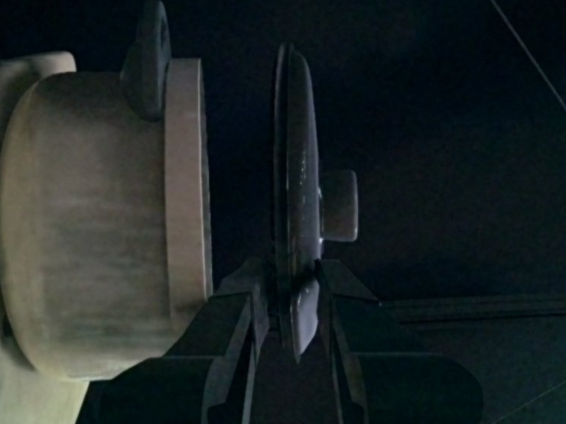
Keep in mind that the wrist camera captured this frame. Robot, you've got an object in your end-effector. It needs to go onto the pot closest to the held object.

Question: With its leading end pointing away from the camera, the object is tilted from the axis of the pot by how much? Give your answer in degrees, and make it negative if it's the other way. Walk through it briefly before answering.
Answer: If it were straight, the object would be seen about 96° from end-on
It's seen about 86° from end-on
Its rear end leans 96 - 86 = 10° towards the camera, so its leading end points away from the camera
=> +10

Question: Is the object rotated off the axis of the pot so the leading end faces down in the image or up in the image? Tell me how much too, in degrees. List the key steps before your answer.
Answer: Leading end at (282, 203)
20 mm back along its center line: (334, 201)
If it were straight, that would be at (333, 201)
The difference has a component of 0.8 px down in the image
At about 2.58 px/mm, that's 0.8 / 2.58 = 0.3 mm
Its rear end leans asin(0.3 / 20) = 1° that way, so its leading end points up in the image
=> up, 1°

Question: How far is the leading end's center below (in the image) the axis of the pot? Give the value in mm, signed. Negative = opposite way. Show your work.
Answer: Leading end at (282, 203), pot at (207, 220)
Gap along the axis ≈ 28.6 mm
Pushed straight on, it lands at (207, 205)
Its miss has a component of 14.7 px up in the image
Scale that way ≈ 2.67 px/mm
Offset = 14.7 / 2.67 = 5.5 mm
=> -5.5
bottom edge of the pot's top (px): (213, 380)
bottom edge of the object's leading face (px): (285, 347)
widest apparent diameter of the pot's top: 325 px
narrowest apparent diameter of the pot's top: 8 px
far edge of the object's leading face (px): (290, 204)
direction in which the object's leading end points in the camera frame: [-1.00, 0.02, 0.07]
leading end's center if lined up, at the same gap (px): (285, 217)
